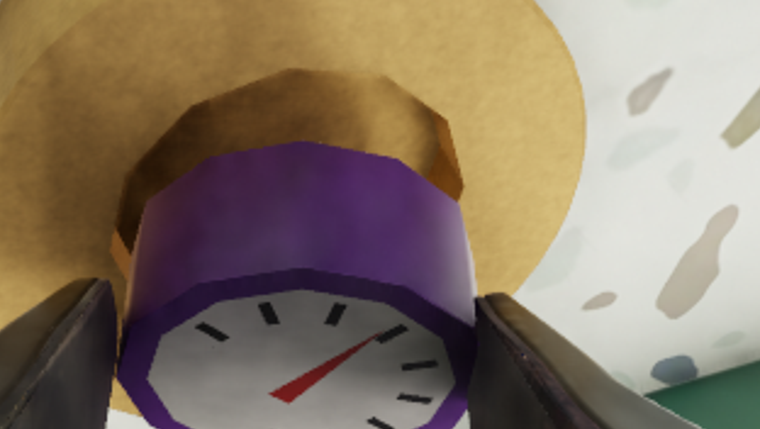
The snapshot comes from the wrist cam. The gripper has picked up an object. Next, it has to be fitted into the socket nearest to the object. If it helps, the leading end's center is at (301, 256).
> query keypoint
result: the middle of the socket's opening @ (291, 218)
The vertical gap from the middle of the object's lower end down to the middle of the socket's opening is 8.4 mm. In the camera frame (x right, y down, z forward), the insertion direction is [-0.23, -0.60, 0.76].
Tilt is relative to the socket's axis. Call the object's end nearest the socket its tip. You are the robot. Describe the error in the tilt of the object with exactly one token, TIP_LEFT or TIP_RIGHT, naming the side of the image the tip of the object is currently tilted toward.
TIP_RIGHT
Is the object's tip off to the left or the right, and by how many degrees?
The right, 16.1°
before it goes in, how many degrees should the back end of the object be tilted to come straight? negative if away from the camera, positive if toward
+4.4°
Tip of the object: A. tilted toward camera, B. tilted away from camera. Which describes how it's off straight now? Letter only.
A
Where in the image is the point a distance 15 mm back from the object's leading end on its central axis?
(301, 347)
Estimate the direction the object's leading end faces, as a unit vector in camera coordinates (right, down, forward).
[0.02, -0.72, 0.69]
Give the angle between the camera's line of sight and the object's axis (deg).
52.2
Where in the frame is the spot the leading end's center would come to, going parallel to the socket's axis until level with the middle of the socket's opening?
(287, 217)
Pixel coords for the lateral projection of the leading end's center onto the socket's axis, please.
(306, 257)
